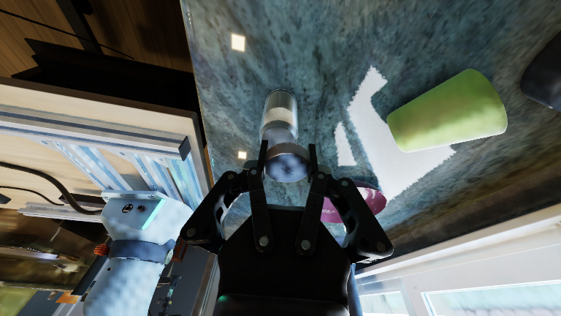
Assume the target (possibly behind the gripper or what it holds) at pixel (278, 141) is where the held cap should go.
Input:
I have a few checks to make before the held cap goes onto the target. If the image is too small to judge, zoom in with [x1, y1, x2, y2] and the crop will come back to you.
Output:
[250, 90, 350, 190]
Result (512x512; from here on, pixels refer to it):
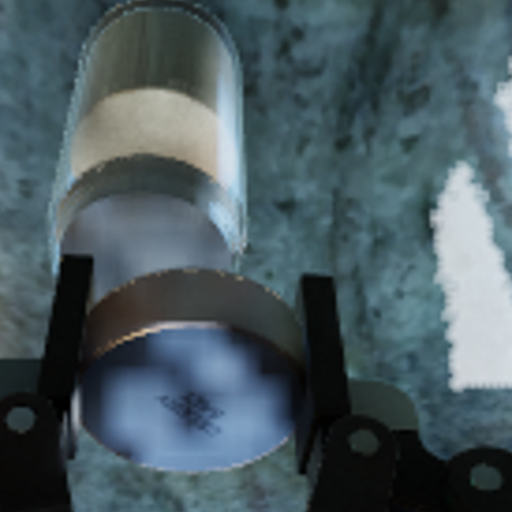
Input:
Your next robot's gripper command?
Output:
Shift the held cap 10 mm left and 6 mm towards the camera. Then guide it straight on.
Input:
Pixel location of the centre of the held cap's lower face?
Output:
(190, 350)
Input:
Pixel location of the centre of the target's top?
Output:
(144, 265)
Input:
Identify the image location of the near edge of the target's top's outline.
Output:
(146, 187)
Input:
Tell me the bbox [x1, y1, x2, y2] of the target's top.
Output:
[50, 187, 239, 331]
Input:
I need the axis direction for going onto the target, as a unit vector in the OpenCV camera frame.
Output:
[0.05, -0.73, 0.68]
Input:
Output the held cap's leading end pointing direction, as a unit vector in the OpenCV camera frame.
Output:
[0.04, -0.72, 0.69]
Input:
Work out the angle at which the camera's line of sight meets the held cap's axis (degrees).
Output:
46
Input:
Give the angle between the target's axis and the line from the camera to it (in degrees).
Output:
42
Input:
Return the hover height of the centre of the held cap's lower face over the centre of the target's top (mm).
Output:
19
